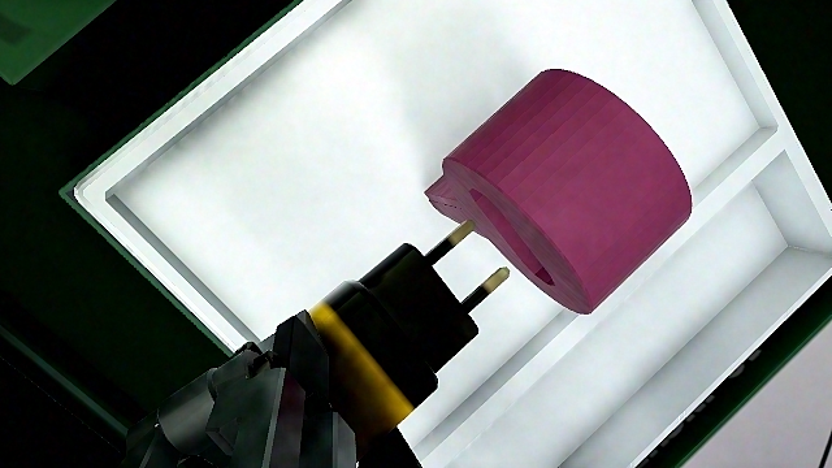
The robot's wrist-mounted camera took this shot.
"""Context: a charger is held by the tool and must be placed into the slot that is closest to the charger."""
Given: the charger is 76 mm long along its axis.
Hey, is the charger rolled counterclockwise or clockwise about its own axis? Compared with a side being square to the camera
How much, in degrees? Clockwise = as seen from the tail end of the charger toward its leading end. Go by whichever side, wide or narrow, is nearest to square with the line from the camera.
clockwise, 18 deg
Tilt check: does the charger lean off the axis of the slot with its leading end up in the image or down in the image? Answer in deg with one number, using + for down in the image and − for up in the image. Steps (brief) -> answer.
Leading end at (490, 245)
50 mm back along its center line: (361, 359)
If it were straight, that would be at (364, 362)
The difference has a component of 4.3 px up in the image
At about 3.55 px/mm, that's 4.3 / 3.55 = 1.2 mm
Its tail end leans asin(1.2 / 50) = 1° that way, so its leading end points down in the image
So: 1
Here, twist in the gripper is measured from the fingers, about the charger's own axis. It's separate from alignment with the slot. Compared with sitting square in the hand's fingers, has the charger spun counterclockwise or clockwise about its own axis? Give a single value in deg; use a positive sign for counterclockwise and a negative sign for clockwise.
6
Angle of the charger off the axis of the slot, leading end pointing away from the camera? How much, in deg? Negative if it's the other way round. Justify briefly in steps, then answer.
If it were straight, the charger would be seen about 80° from end-on
It's seen about 73° from end-on
Its tail end leans 80 - 73 = 7° toward the camera, so its leading end points away from the camera
So: 7
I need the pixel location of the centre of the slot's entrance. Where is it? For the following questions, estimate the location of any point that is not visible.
(511, 238)
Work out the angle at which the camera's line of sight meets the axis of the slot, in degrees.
78 deg
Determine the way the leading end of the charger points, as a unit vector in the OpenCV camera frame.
[0.75, -0.63, 0.22]
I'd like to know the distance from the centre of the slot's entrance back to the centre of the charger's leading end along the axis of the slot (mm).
6.3 mm
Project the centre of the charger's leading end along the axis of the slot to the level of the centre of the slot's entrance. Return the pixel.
(505, 231)
